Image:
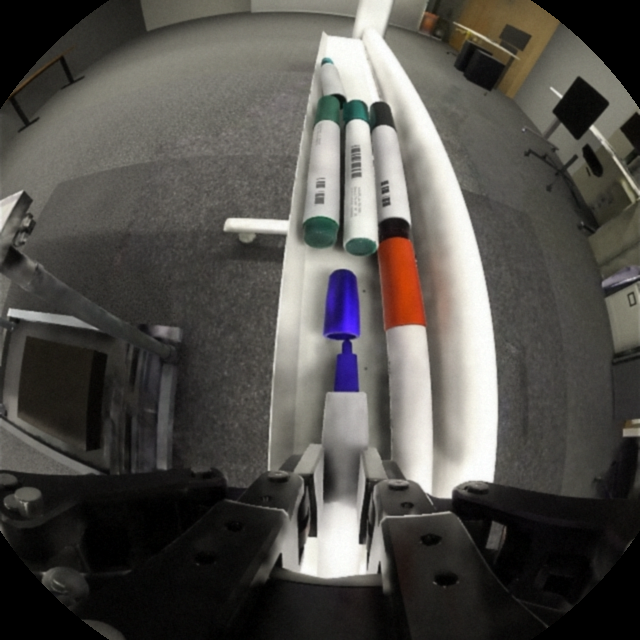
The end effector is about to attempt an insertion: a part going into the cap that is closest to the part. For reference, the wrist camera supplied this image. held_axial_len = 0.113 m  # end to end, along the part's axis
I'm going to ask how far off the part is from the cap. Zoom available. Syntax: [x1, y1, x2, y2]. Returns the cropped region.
[300, 320, 400, 420]
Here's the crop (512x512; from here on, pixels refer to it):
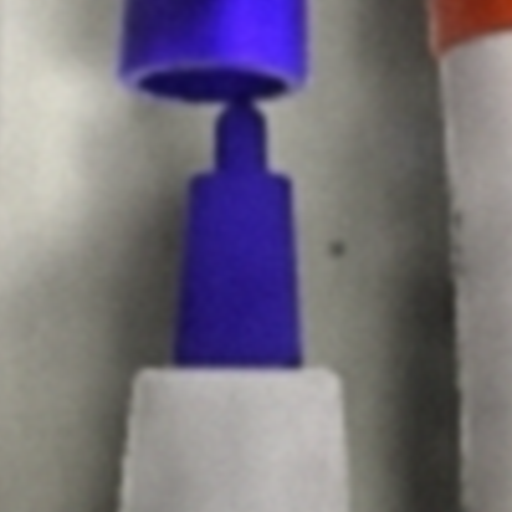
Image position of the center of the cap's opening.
(212, 85)
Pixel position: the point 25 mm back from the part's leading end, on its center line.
(236, 411)
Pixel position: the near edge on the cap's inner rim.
(212, 67)
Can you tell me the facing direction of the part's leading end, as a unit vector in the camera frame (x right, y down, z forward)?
[0.03, -0.95, 0.32]
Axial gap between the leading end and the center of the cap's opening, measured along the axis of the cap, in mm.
0 mm
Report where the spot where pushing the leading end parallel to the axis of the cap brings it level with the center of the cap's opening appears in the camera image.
(241, 87)
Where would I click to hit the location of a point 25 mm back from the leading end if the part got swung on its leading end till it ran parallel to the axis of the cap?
(232, 411)
